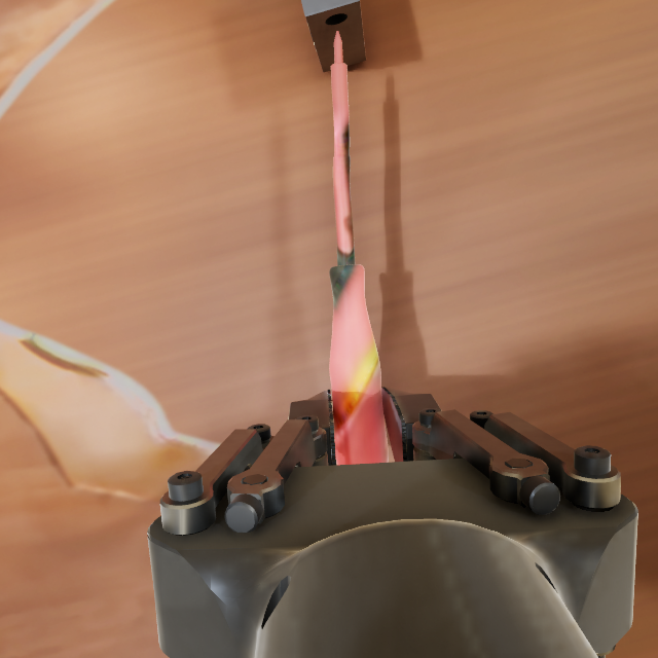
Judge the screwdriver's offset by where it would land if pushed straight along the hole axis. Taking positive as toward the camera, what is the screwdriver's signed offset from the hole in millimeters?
-3 mm

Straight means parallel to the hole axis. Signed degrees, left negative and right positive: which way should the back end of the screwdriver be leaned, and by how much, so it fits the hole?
+10°
